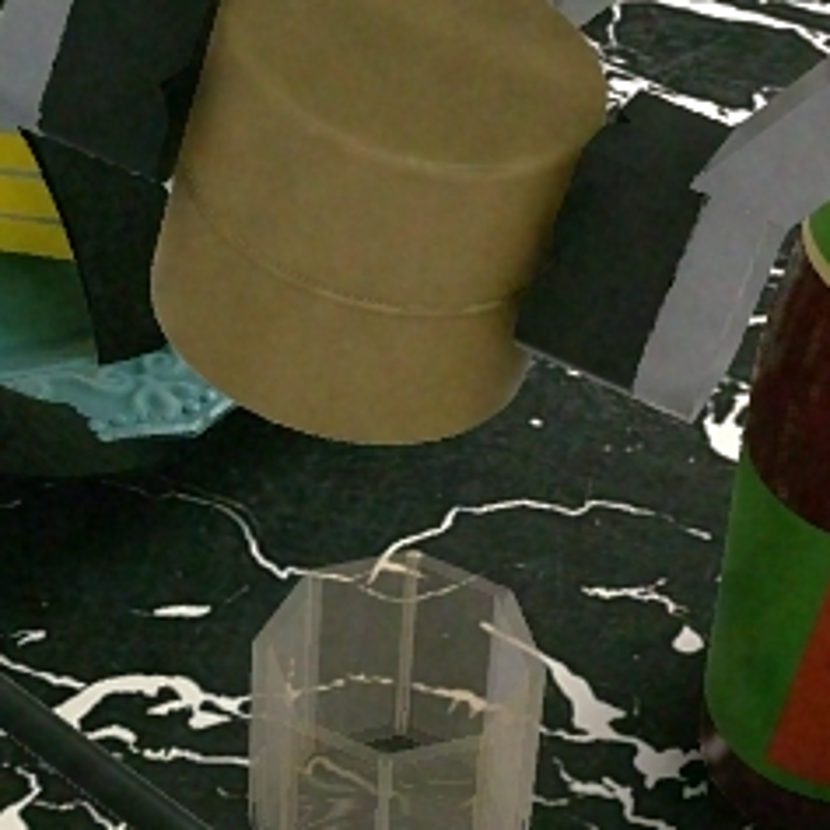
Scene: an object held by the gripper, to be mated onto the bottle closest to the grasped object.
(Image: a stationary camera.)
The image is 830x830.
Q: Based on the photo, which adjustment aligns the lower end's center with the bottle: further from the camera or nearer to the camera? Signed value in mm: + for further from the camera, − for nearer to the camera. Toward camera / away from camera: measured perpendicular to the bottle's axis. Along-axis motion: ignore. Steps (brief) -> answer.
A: Lower end at (340, 320), bottle at (400, 655)
Gap along the axis ≈ 35.1 mm
Pushed straight on, it lands at (326, 627)
Its miss has a component of 25.1 px further from the camera
Scale that way ≈ 9.05 px/mm
Offset = 25.1 / 9.05 = 2.8 mm
So: -2.8
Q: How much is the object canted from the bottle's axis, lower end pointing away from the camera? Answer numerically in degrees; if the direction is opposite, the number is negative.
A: -5
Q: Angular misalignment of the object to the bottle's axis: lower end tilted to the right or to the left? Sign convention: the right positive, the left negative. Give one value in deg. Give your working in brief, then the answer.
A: Lower end at (340, 320)
20 mm back along its center line: (399, 112)
If it were straight, that would be at (349, 120)
The difference has a component of 49.1 px to the right
At about 13.82 px/mm, that's 49.1 / 13.82 = 3.6 mm
Its top leans asin(3.6 / 20) = 10° that way, so its lower end points to the left
So: -10
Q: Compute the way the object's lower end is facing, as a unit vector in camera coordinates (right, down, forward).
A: [-0.29, 0.75, 0.59]
